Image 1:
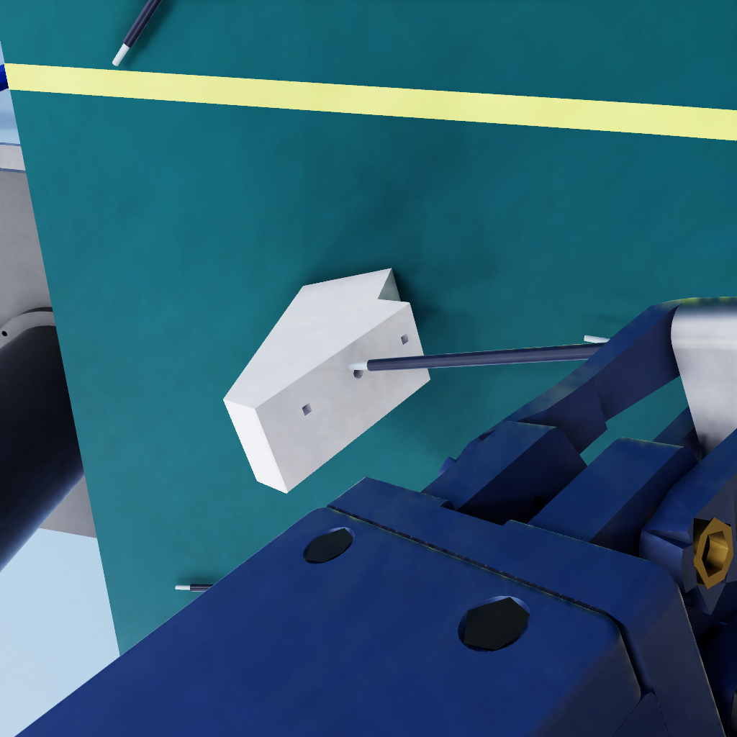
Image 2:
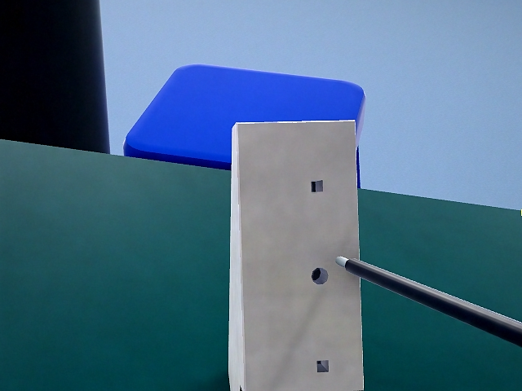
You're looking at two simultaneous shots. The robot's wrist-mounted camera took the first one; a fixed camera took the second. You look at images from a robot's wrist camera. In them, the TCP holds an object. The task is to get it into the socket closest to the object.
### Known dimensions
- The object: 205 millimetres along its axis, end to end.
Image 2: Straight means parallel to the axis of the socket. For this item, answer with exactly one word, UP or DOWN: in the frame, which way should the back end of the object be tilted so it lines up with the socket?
UP
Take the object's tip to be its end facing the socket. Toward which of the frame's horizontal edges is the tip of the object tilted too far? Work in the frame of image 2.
Toward the top edge
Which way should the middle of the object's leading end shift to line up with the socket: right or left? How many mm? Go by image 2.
5.1 mm left
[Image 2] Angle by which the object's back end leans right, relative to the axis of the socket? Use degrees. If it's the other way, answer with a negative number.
9
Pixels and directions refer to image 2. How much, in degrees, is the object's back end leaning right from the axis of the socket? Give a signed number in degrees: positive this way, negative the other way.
9
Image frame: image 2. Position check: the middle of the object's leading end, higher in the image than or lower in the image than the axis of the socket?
higher
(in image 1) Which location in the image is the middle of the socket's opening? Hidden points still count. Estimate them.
[358, 372]
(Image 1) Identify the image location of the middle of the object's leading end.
[350, 366]
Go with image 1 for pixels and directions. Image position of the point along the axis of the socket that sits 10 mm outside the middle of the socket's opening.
[378, 376]
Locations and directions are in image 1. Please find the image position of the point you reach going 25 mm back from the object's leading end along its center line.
[403, 363]
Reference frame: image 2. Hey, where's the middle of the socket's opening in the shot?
[319, 276]
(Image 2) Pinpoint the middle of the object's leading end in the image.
[339, 260]
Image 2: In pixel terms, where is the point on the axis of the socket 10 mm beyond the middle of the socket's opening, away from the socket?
[325, 278]
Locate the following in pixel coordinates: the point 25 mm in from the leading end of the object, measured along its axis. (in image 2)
[373, 274]
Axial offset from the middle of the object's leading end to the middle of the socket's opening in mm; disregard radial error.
2.6 mm
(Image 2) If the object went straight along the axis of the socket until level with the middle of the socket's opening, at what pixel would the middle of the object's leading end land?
[337, 259]
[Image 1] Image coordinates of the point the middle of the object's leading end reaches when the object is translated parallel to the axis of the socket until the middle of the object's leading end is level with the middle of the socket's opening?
[345, 365]
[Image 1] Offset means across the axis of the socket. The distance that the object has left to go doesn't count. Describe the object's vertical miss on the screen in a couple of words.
Too far up
